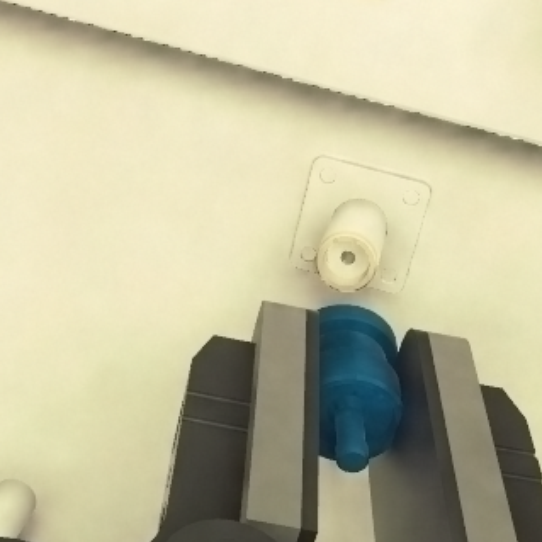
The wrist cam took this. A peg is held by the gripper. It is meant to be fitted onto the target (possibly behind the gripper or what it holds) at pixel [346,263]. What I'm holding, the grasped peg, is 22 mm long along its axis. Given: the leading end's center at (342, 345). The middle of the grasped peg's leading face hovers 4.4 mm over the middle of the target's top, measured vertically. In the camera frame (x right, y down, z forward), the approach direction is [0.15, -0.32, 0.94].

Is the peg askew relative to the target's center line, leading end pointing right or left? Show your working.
Leading end at (342, 345)
20 mm back along its center line: (350, 451)
If it were straight, that would be at (324, 421)
The difference has a component of 32.5 px right
At about 8.89 px/mm, that's 32.5 / 8.89 = 3.7 mm
Its back end leans asin(3.7 / 20) = 11° that way, so its leading end points left
So: Left
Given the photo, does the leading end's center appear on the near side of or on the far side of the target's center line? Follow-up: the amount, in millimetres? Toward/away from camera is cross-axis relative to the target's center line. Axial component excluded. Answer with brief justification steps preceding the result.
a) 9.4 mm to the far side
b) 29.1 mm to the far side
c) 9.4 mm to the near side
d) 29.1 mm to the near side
Leading end at (342, 345), target at (346, 263)
Gap along the axis ≈ 4.4 mm
Pushed straight on, it lands at (345, 331)
Its miss has a component of 65.5 px to the far side
Scale that way ≈ 6.96 px/mm
Offset = 65.5 / 6.96 = 9.4 mm
So: a
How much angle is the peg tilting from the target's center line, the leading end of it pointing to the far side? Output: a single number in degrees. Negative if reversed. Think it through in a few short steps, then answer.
Leading end at (342, 345)
20 mm back along its center line: (350, 451)
If it were straight, that would be at (324, 421)
The difference has a component of 25.4 px to the far side
At about 7.75 px/mm, that's 25.4 / 7.75 = 3.3 mm
Its back end leans asin(3.3 / 20) = 9° that way, so its leading end points to the near side
So: -9
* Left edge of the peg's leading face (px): (288, 337)
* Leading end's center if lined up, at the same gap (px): (343, 276)
